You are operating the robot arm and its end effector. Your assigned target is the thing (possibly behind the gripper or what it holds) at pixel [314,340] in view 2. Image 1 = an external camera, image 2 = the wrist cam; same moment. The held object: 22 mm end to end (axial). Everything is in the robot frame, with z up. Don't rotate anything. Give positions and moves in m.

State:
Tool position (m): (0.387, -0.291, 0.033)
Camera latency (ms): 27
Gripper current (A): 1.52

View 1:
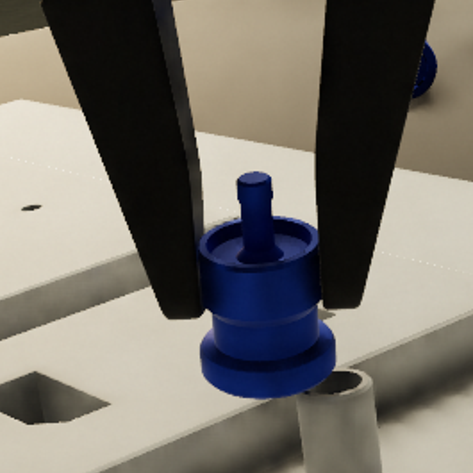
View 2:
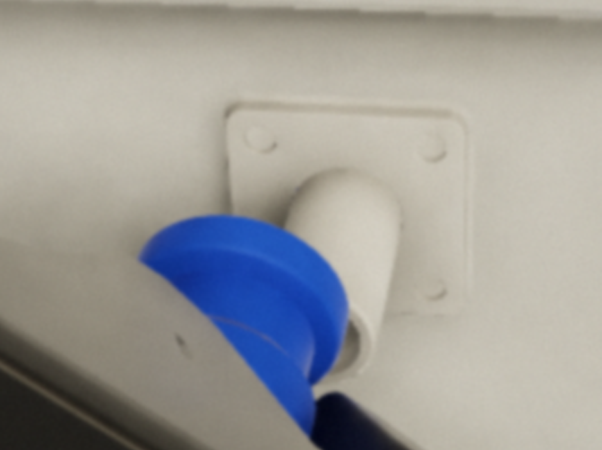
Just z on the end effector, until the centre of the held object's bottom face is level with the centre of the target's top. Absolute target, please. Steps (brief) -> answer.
Now at (0.387, -0.291, 0.033)
Move by (0.000, 0.000, -0.002)
x: 0.387 + 0.000 = 0.387
y: -0.291 + 0.000 = -0.291
z: 0.033 - 0.002 = 0.031
Answer: (0.387, -0.291, 0.031)

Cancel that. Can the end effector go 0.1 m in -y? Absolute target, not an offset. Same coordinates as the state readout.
(0.387, -0.391, 0.033)
